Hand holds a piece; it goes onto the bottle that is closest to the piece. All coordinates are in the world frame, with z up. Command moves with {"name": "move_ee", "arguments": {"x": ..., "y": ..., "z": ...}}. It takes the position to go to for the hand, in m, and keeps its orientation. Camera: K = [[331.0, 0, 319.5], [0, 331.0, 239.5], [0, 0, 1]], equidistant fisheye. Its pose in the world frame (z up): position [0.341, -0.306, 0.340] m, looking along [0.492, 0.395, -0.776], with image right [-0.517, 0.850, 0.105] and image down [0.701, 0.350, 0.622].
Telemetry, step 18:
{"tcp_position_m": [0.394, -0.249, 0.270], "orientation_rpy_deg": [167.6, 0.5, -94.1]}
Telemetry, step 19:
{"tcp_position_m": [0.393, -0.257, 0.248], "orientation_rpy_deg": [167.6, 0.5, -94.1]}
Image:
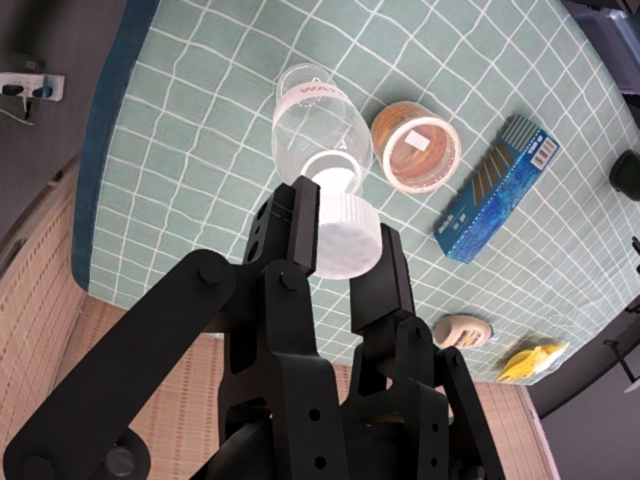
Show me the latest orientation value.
[167.6, 0.5, -94.1]

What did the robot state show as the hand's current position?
[0.393, -0.257, 0.248]

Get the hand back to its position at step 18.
{"name": "move_ee", "arguments": {"x": 0.394, "y": -0.249, "z": 0.270}}
